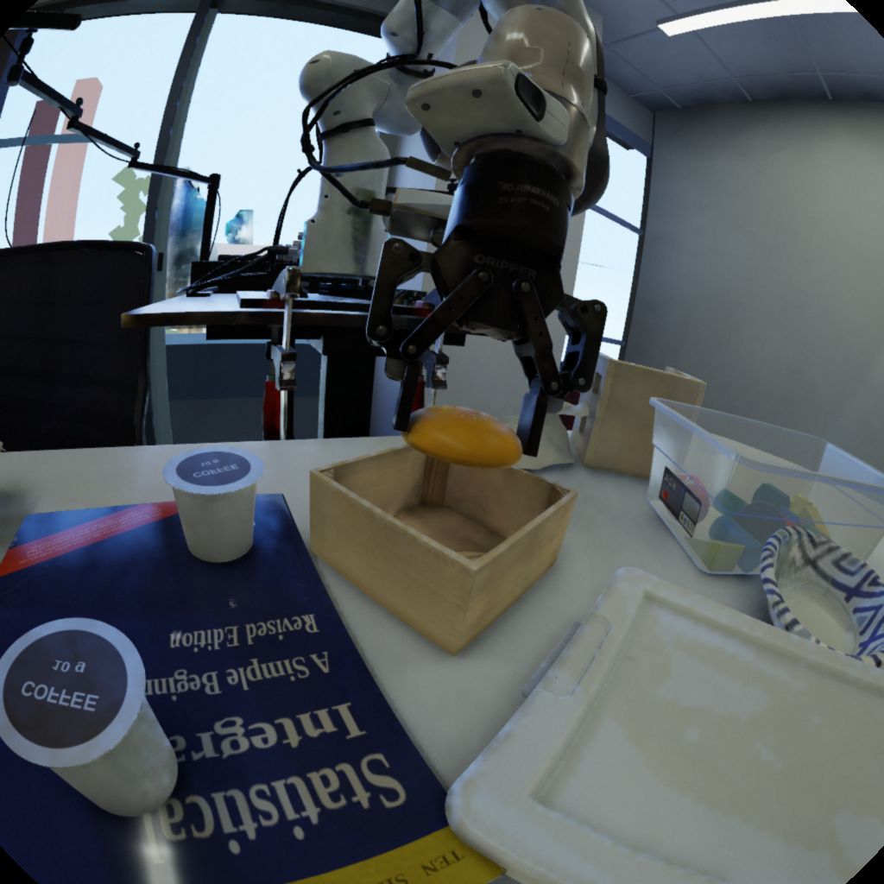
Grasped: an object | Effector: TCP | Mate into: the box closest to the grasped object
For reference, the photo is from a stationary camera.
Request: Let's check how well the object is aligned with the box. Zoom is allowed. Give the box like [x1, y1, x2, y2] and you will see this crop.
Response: [230, 240, 720, 730]
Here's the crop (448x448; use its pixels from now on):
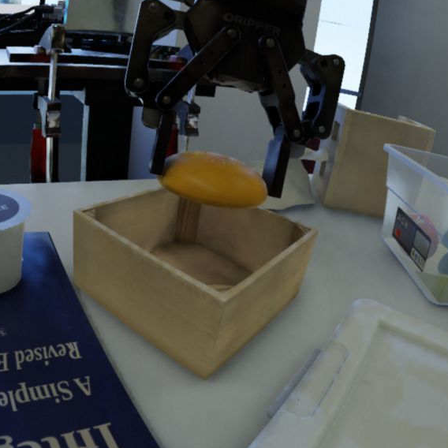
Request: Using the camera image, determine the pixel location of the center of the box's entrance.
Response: (202, 222)
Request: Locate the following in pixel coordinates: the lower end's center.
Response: (210, 188)
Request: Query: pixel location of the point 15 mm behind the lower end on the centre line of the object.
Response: (215, 167)
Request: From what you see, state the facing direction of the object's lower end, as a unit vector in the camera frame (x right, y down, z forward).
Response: [-0.20, 0.94, 0.28]
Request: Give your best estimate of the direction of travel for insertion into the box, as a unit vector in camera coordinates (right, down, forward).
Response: [-0.13, 0.93, 0.34]
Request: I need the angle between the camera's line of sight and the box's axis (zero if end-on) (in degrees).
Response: 65
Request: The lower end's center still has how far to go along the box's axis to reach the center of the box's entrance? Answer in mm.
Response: 31.1 mm
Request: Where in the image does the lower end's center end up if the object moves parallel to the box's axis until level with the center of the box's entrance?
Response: (203, 230)
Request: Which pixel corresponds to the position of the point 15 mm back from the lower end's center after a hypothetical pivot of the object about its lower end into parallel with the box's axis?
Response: (214, 167)
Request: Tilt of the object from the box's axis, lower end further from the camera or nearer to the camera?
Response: Nearer
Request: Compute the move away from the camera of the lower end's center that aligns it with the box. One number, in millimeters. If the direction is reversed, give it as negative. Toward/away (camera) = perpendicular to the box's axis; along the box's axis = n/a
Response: 13.3
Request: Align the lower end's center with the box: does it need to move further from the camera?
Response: Yes
